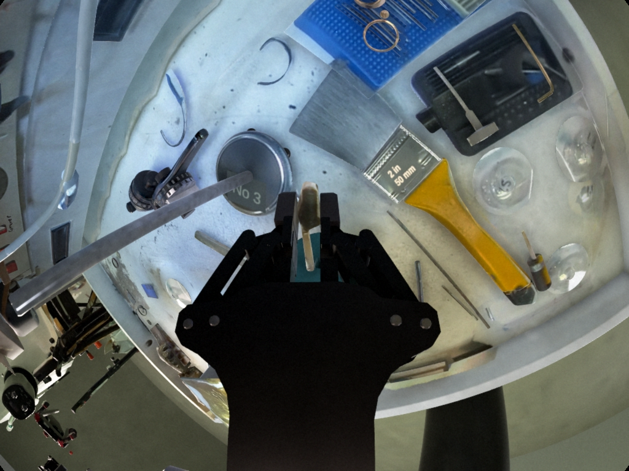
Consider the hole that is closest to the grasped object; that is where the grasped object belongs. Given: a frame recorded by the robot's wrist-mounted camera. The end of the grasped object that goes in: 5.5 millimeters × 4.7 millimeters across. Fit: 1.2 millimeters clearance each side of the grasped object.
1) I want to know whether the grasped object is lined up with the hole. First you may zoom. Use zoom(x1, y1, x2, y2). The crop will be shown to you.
zoom(250, 210, 350, 310)
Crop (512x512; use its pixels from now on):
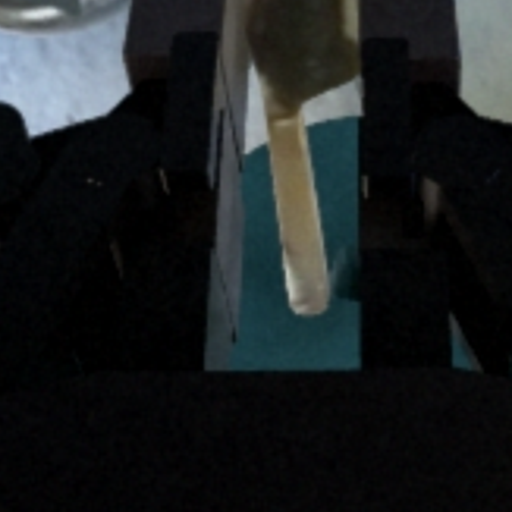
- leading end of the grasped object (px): (310, 299)
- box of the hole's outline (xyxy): [322, 242, 394, 305]
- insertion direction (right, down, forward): [0.14, 0.60, 0.79]
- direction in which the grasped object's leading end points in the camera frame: [0.07, 0.66, 0.75]

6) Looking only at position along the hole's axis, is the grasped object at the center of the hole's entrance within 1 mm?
yes
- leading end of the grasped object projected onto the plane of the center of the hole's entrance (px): (310, 301)

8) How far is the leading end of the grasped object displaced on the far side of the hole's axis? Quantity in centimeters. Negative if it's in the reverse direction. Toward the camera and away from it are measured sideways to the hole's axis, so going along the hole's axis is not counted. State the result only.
-0.2

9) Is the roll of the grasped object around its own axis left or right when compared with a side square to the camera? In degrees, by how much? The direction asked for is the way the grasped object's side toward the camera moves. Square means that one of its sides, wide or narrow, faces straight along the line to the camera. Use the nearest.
left, 6°

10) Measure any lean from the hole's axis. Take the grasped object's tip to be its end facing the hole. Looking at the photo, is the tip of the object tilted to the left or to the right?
To the left.

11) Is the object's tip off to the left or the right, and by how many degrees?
The left, 5°

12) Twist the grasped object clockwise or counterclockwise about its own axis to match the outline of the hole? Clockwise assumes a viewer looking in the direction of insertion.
clockwise

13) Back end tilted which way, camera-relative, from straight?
Away from the camera.

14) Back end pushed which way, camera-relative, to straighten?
Toward the camera.
